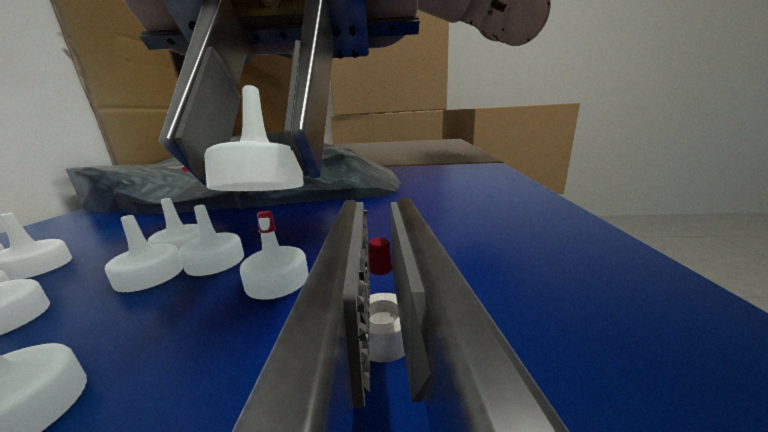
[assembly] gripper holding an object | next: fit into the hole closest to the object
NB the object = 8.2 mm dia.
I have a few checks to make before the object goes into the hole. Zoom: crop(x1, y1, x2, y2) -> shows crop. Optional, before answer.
crop(280, 200, 470, 390)
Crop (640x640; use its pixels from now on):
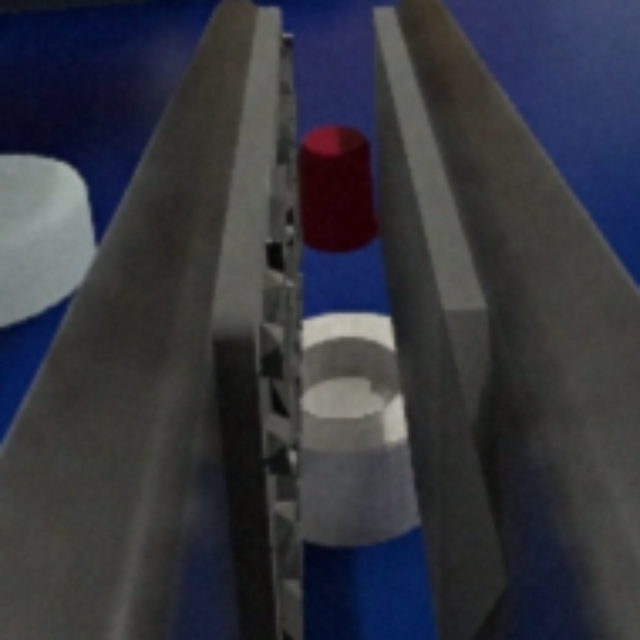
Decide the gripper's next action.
Move the object 6.4 mm further from the camera. Then guide it straight in.
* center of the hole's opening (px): [344, 375]
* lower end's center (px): [337, 230]
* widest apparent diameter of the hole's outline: 122 px
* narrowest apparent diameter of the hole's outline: 81 px
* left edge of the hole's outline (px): [283, 379]
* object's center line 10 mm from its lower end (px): [334, 139]
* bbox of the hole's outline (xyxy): [283, 337, 405, 418]
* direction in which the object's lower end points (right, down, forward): [0.03, 0.93, 0.37]
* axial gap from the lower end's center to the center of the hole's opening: 22.8 mm
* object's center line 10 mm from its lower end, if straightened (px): [332, 138]
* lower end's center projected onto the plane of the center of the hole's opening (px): [349, 415]
